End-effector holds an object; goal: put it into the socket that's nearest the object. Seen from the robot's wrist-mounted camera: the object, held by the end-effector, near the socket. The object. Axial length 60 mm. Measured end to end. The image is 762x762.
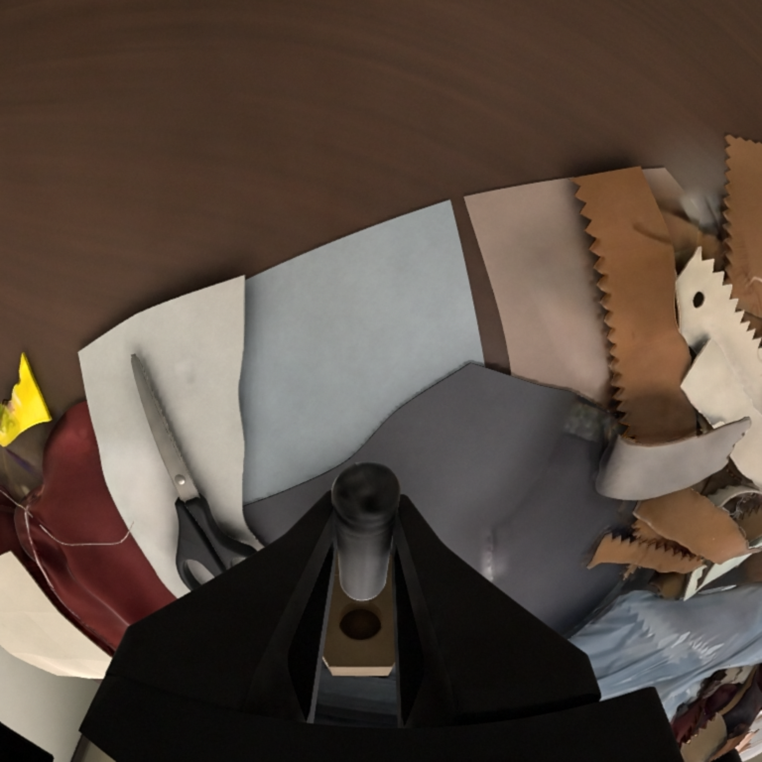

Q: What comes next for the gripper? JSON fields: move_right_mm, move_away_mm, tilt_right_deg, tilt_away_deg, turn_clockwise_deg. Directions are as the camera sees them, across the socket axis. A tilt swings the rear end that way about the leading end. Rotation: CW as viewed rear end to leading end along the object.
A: {"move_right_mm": 0.2, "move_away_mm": -4.7, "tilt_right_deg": 1, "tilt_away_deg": -4, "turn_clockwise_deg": 0}

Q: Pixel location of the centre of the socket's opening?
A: (360, 619)

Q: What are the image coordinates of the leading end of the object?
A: (362, 584)

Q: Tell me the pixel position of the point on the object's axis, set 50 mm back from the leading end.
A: (363, 505)

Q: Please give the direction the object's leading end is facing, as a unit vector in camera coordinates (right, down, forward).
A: [-0.05, 0.81, 0.58]

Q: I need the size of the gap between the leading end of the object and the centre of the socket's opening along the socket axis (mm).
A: 31.5 mm

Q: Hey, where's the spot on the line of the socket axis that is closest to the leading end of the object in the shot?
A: (361, 596)

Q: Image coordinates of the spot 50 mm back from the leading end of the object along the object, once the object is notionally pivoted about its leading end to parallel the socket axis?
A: (366, 515)

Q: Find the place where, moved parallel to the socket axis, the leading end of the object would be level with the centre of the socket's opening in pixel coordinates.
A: (360, 609)
